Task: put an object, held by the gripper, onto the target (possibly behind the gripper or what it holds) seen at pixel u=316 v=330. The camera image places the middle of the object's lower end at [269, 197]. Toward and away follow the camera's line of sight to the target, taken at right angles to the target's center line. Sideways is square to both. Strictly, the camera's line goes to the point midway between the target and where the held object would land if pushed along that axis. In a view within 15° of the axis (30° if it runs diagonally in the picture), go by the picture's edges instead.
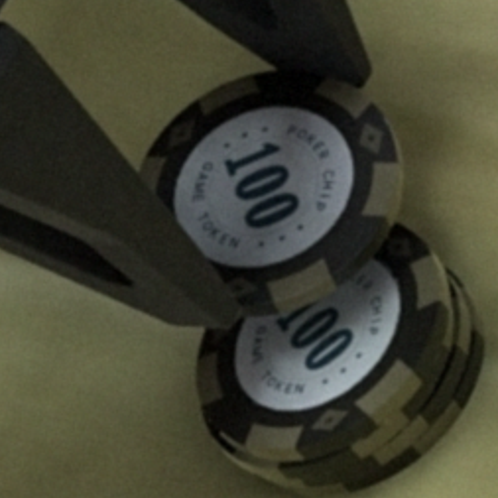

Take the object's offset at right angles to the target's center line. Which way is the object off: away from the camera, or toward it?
away
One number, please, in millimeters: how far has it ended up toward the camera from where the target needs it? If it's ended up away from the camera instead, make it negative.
-15.1 mm
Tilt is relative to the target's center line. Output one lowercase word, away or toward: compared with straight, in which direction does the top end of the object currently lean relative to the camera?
toward
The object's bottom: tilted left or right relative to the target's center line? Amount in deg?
Left, 7 deg
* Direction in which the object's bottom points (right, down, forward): [0.30, 0.50, 0.81]
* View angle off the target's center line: 46 deg
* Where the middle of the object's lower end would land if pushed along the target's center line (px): [308, 242]
